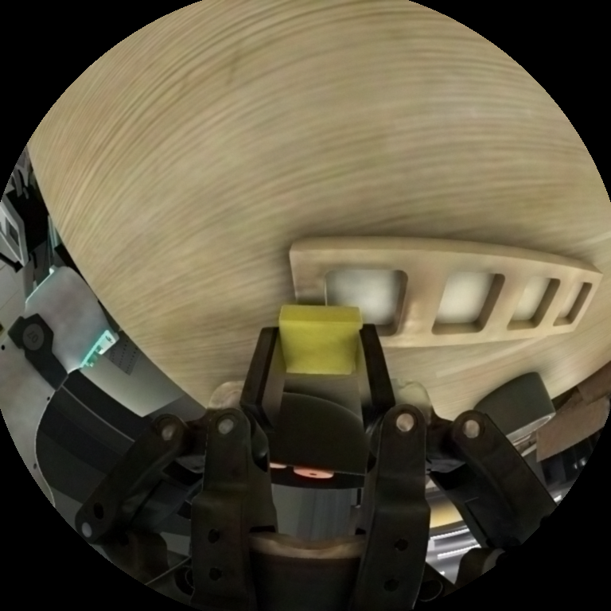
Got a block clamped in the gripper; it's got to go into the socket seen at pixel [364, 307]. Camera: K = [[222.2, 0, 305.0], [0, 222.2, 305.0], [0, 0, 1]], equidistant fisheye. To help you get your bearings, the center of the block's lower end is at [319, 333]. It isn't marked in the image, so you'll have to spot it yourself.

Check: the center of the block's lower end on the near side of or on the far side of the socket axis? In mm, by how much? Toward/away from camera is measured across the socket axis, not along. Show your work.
Leading end at [319, 333], socket at [364, 307]
Gap along the axis ≈ 6.6 mm
Pushed straight in, it lands at [320, 323]
Its miss has a component of 15.0 px to the far side
Scale that way ≈ 1.73 px/mm
Offset = 15.0 / 1.73 = 8.7 mm
Final answer: far side, 8.7 mm
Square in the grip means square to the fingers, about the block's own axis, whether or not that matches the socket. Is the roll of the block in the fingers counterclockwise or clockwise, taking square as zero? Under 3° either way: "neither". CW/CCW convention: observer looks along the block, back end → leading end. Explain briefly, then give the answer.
Across its leading end, its midline runs from [284, 332] to [354, 334]
Square in the fingers, that would run from [284, 334] to [354, 331]
So it's rolled about 6° clockwise
Final answer: clockwise
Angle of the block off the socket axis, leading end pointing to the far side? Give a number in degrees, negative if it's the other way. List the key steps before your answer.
If it were straight, the block would be seen about 46° from end-on
It's seen about 44° from end-on
Its back end leans 46 - 44 = 2° to the near side, so its leading end points to the far side
Final answer: 2
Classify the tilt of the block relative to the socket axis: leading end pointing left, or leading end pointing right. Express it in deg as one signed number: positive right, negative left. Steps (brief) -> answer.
Leading end at [319, 333]
10 mm back along its center line: [319, 350]
If it were straight, that would be at [317, 351]
The difference has a component of 1.7 px right
At about 2.49 px/mm, that's 1.7 / 2.49 = 0.7 mm
Its back end leans asin(0.7 / 10) = 4° that way, so its leading end points left
Final answer: -4
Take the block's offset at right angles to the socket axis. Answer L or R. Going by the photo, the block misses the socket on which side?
L
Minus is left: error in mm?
-19.5 mm
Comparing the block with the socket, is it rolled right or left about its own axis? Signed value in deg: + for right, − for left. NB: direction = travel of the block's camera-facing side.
5
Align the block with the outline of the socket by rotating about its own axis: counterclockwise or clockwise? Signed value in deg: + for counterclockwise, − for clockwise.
5
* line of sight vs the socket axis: 39°
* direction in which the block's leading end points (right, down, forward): [0.05, -0.60, 0.80]
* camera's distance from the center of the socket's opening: 9.5 cm
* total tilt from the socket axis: 4°
